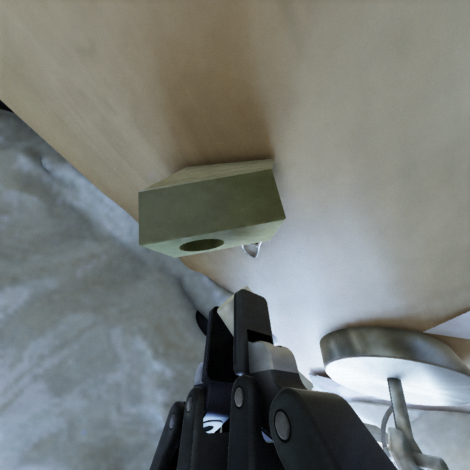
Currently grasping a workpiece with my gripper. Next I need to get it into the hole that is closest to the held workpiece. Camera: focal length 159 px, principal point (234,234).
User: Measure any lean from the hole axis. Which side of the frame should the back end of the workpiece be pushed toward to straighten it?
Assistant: Left

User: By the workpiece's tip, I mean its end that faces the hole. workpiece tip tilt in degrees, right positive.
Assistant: -26.9

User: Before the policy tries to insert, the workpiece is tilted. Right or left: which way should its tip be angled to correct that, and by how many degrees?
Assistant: Right, 26.9 degrees

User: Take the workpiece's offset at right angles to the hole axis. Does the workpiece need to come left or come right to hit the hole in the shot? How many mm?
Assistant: Left, 15.1 mm

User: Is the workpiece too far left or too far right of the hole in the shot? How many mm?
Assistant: Right, 15.1 mm

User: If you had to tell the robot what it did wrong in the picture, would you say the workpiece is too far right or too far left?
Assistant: I'd say it's too far right.
